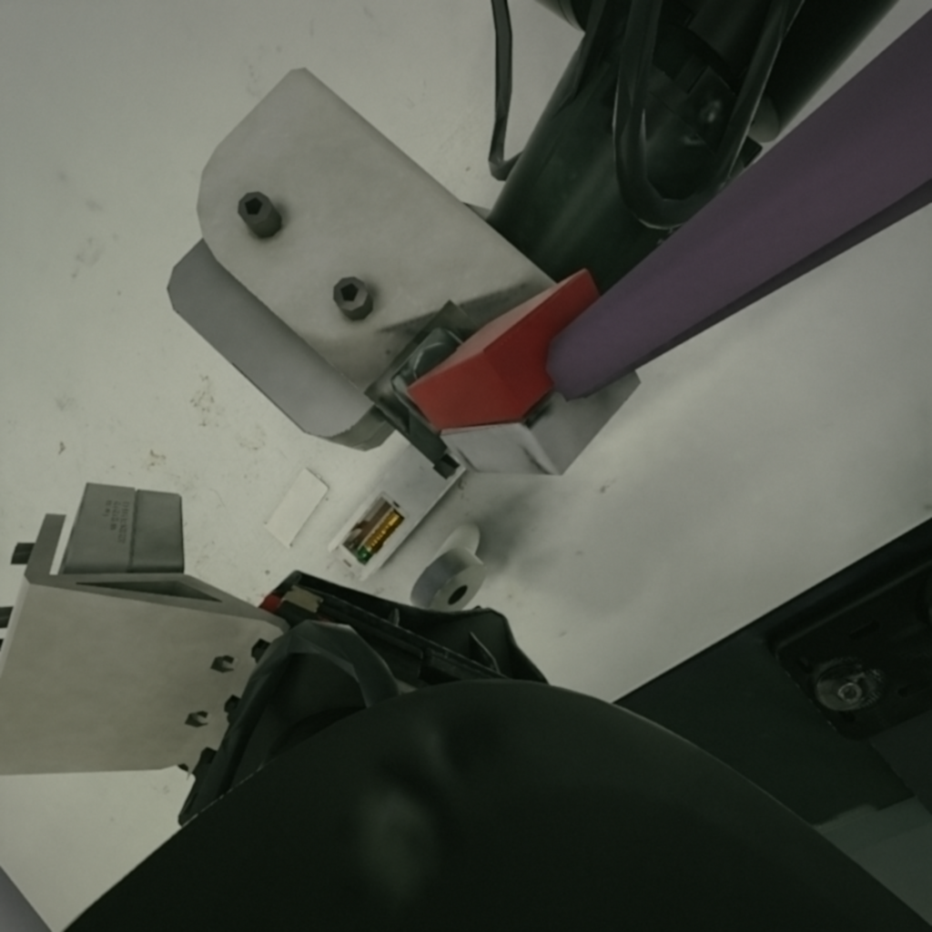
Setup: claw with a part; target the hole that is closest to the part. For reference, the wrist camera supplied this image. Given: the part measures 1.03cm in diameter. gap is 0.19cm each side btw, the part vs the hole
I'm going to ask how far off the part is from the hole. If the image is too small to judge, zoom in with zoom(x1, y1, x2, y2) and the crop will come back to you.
zoom(410, 550, 510, 650)
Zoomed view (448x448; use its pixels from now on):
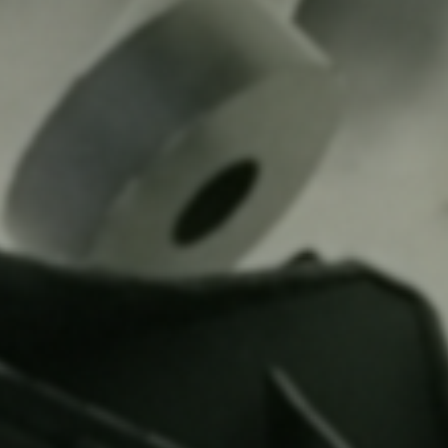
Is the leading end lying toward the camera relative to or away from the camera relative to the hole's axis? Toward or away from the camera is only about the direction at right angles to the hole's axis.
away
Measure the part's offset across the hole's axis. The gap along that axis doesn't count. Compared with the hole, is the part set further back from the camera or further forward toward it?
Further back
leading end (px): (278, 269)
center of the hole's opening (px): (216, 202)
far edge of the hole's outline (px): (230, 218)
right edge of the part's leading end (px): (306, 240)
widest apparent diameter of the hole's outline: 117 px
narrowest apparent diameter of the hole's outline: 42 px
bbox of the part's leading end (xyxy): [249, 238, 307, 299]
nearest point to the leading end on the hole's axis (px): (260, 252)
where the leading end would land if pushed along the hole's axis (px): (235, 220)
